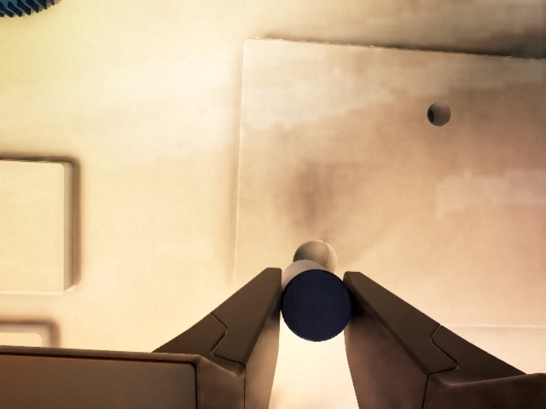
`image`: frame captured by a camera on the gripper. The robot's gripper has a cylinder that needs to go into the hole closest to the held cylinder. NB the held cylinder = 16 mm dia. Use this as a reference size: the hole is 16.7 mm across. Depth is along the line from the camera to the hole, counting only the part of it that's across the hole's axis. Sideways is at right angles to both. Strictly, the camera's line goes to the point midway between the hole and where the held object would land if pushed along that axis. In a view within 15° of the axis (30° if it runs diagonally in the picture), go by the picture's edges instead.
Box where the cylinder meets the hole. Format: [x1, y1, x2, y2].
[180, 199, 390, 409]
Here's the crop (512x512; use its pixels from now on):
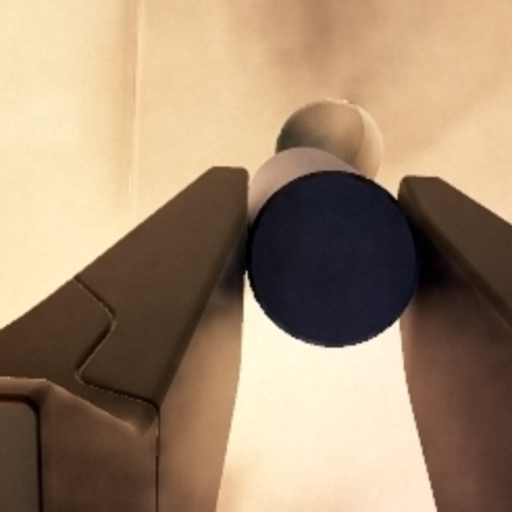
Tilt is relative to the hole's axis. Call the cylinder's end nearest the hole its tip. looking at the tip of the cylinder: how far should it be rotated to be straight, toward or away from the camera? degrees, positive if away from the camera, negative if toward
-12.0°
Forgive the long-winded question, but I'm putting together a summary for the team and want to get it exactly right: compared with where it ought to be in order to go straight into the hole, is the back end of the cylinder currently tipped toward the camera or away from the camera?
Toward
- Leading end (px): (303, 205)
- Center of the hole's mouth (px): (329, 152)
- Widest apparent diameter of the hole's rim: 108 px
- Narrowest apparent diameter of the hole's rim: 103 px
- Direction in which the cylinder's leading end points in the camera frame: [0.02, 0.09, 1.00]
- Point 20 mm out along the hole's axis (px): (354, 187)
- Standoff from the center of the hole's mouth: 18.5 mm
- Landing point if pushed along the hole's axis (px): (286, 171)
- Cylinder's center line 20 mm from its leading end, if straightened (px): (328, 253)
